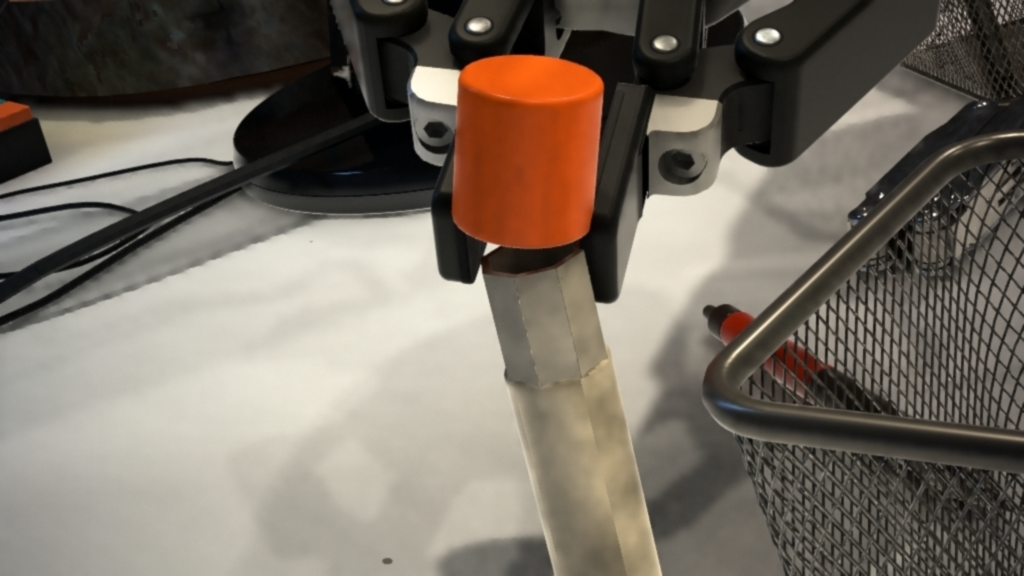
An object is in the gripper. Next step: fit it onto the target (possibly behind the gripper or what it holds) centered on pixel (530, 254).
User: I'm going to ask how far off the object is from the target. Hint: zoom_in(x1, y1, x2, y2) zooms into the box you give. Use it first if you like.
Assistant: zoom_in(370, 70, 680, 380)
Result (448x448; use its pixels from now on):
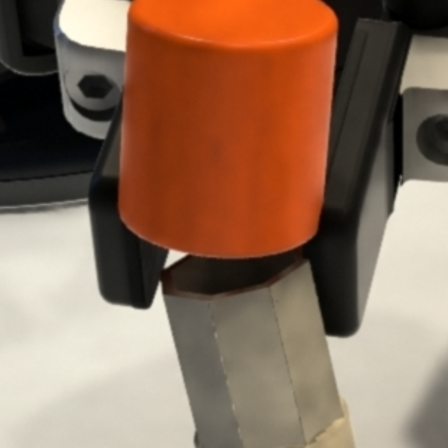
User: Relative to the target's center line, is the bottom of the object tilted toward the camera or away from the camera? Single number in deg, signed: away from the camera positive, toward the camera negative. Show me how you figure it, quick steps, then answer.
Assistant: If it were straight, the object would be seen about 69° from end-on
It's seen about 67° from end-on
Its tail end leans 69 - 67 = 2° toward the camera, so its bottom points away from the camera
So: 2
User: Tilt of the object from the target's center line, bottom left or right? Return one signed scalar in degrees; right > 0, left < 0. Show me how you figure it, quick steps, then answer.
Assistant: Bottom at (219, 219)
20 mm back along its center line: (230, 61)
If it were straight, that would be at (183, 63)
The difference has a component of 45.9 px right
At about 8.58 px/mm, that's 45.9 / 8.58 = 5.3 mm
Its tail end leans asin(5.3 / 20) = 15° that way, so its bottom points left
So: -15
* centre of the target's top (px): (232, 265)
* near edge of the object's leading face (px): (227, 261)
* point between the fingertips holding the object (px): (221, 264)
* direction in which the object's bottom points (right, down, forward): [-0.06, 0.90, 0.43]
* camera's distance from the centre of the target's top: 32.0 cm
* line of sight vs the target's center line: 68 deg
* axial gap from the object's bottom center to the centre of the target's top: 6.1 mm
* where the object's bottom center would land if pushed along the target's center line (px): (230, 265)
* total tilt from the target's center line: 16 deg
